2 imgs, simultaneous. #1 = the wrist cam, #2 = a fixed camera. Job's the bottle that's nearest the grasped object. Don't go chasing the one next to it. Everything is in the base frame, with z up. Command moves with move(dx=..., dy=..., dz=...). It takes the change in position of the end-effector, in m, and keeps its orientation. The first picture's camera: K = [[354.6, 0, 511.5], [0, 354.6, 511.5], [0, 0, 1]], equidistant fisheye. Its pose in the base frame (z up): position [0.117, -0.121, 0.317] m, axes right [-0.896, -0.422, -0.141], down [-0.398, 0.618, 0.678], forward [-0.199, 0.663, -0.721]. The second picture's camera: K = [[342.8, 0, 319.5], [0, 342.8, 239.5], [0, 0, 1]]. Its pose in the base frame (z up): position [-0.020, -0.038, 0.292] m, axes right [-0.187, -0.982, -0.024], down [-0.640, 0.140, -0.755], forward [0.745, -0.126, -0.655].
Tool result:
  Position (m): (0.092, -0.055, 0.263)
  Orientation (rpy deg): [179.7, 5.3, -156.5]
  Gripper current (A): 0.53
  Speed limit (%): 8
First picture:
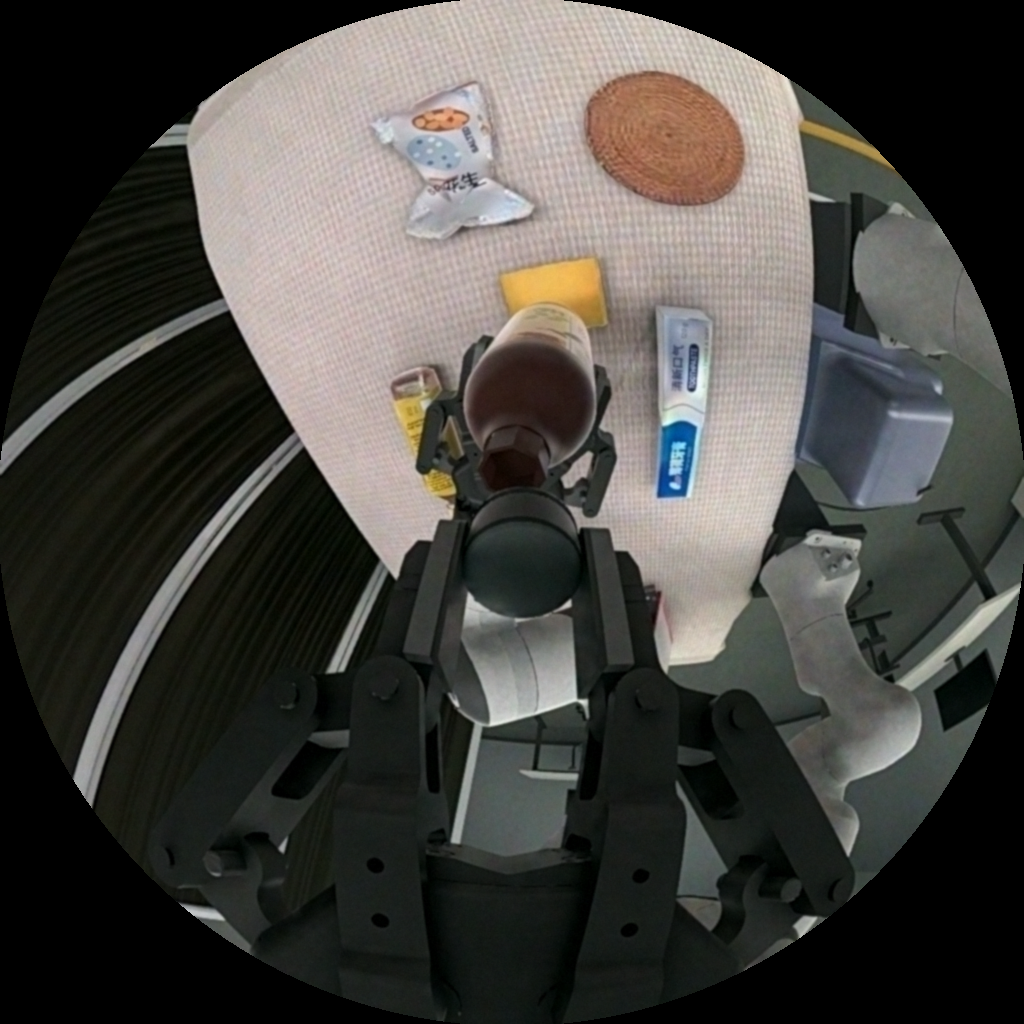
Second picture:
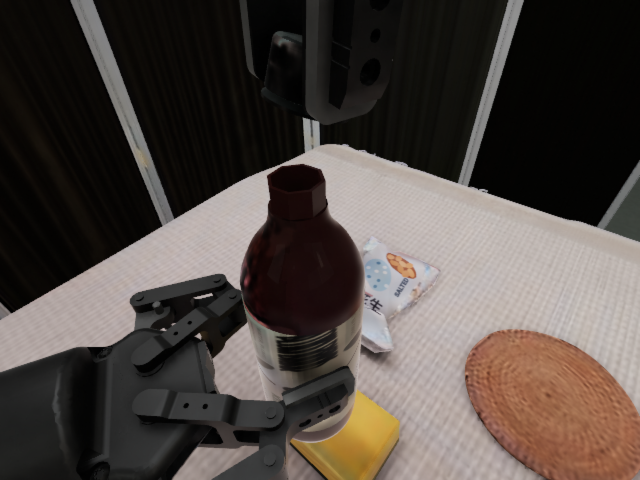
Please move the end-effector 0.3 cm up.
move(dx=0.000, dy=0.000, dz=0.003)
